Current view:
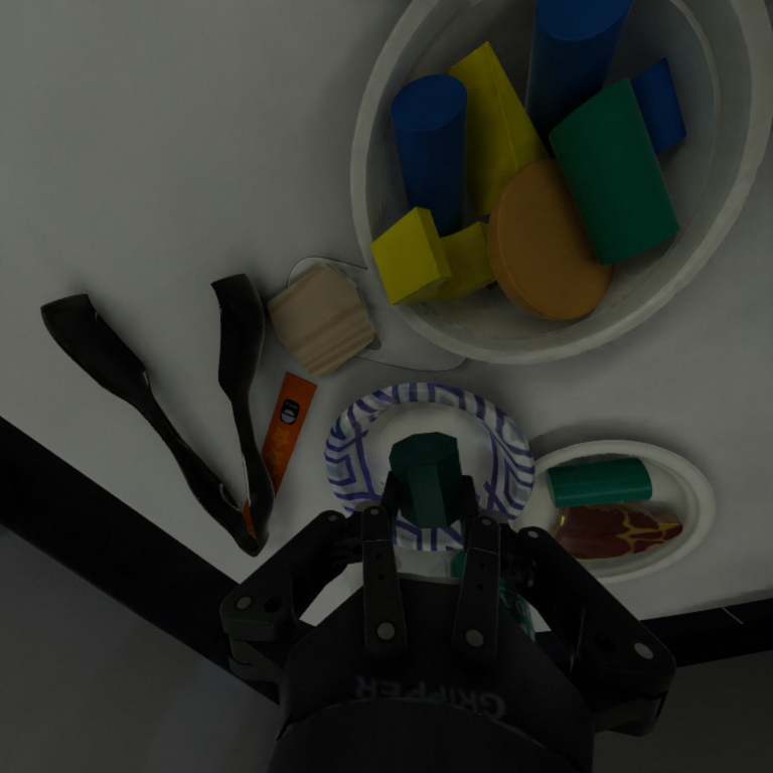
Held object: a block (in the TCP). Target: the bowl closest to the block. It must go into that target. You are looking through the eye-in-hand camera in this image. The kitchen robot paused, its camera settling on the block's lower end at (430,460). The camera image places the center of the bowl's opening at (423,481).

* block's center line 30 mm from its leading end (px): (427,488)

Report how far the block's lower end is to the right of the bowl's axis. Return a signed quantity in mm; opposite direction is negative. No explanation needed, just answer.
3.7

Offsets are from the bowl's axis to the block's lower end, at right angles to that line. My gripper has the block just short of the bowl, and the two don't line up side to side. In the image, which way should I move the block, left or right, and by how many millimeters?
Left, 3.7 mm
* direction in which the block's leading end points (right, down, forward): [0.16, -0.31, 0.94]
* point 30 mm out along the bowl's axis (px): (420,513)
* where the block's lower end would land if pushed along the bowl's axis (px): (431,447)
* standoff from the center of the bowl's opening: 14.6 mm

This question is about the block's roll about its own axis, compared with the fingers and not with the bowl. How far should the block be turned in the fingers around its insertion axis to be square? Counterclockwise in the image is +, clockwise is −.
-11°

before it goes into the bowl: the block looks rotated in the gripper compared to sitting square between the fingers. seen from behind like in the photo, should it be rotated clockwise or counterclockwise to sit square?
clockwise

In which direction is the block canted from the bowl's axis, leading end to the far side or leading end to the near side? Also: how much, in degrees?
far side, 8 degrees

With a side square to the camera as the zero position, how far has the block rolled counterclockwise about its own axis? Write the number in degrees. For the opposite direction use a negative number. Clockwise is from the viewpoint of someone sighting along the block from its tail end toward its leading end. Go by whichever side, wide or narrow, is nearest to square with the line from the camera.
13

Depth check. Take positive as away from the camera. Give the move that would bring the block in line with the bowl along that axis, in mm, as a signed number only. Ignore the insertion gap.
+30.5

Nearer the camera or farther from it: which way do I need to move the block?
Farther from it.
